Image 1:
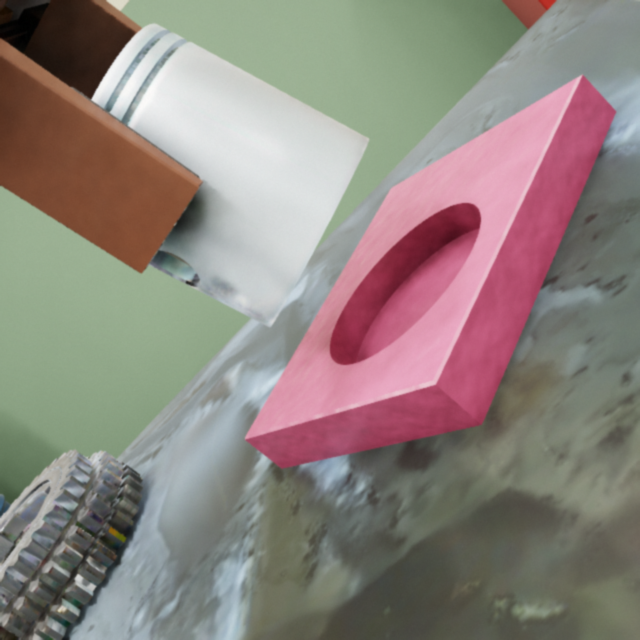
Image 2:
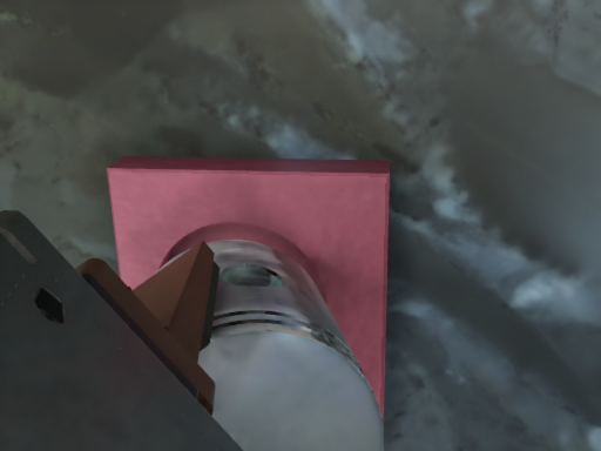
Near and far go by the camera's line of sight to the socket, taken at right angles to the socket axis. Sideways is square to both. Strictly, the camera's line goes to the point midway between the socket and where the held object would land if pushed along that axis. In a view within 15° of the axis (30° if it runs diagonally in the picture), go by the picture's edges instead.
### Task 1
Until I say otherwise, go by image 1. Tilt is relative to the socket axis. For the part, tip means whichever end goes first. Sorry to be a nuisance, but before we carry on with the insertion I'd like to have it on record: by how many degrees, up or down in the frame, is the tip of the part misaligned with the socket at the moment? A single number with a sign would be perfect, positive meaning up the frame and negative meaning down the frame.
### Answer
+14.0°

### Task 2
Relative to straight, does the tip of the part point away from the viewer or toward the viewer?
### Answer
toward

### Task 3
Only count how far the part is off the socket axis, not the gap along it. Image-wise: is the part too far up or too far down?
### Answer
Too far down

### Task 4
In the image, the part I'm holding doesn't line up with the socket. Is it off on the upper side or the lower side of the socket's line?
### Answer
lower

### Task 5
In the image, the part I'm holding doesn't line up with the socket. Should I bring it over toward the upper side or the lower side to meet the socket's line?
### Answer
upper
